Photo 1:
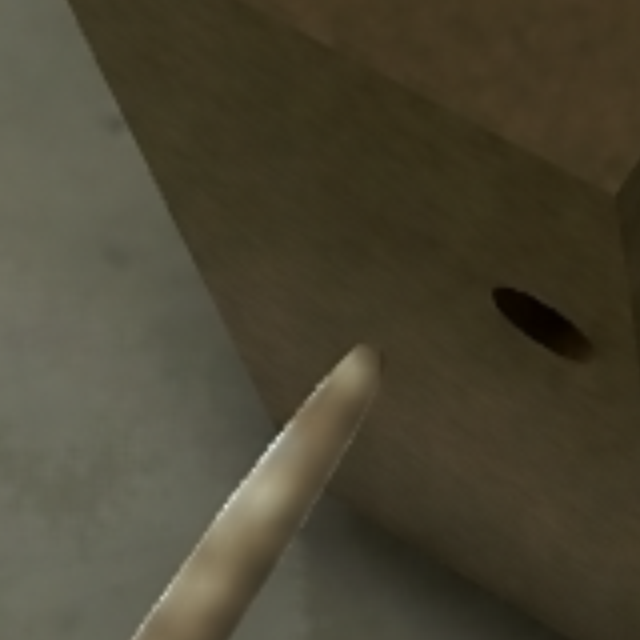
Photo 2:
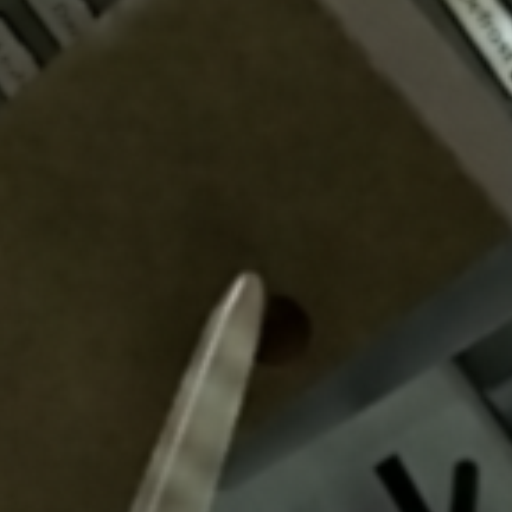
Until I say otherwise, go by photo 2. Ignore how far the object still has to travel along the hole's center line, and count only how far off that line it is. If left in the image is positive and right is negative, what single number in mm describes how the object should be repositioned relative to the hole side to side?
-4.4 mm
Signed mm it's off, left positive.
4.4 mm
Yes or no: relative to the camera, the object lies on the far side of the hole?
No
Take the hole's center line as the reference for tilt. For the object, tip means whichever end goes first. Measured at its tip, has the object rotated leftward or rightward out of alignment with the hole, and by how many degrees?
Leftward, 2°
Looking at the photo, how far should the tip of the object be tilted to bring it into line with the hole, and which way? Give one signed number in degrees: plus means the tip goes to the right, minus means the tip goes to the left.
2°
